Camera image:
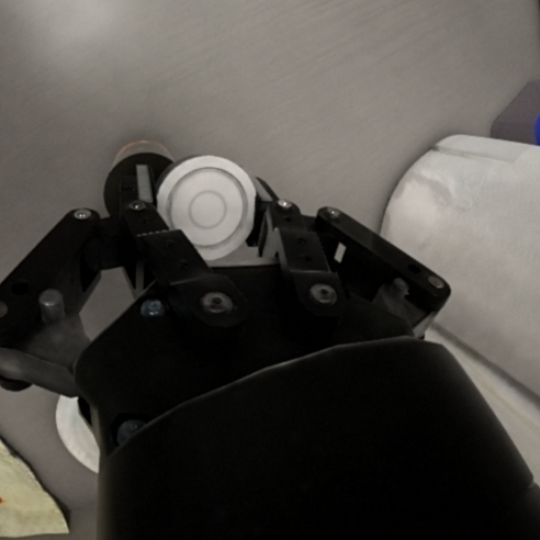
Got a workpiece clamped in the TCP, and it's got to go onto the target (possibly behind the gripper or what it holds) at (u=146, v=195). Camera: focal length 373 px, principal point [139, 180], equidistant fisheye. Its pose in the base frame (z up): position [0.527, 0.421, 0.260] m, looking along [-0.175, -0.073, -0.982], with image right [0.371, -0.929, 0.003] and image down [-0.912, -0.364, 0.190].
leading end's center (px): [200, 203]
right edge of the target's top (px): [189, 194]
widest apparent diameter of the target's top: 86 px
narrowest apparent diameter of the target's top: 82 px
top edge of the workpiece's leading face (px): [200, 153]
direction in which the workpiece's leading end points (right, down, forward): [-0.07, -0.13, 0.99]
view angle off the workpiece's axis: 17.3°
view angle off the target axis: 13.3°
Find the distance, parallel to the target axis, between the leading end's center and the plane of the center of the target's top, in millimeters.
Hard to tell when looking along the axis: about 19 to 38 mm. A look from the side would settle it.
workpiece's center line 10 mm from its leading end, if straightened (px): [204, 210]
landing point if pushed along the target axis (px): [191, 190]
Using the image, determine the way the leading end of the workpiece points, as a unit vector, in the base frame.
[-0.09, 0.04, -1.00]
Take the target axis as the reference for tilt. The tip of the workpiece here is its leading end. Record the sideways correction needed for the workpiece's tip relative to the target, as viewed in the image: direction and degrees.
Right, 4.0°
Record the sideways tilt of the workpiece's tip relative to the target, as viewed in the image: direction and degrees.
Left, 4.0°
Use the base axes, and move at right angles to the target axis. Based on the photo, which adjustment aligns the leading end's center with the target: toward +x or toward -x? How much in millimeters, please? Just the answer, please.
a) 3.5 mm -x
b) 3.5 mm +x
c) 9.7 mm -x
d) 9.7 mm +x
c
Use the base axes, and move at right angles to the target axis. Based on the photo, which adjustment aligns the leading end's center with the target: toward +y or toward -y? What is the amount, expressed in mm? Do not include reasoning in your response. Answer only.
+y, 19.1 mm
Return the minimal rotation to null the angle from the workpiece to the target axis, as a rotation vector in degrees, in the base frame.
[-2, -5, 0]
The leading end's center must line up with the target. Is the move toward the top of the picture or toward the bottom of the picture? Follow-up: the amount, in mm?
down, 2.0 mm
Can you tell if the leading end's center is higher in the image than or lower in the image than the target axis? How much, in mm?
higher, 2.0 mm
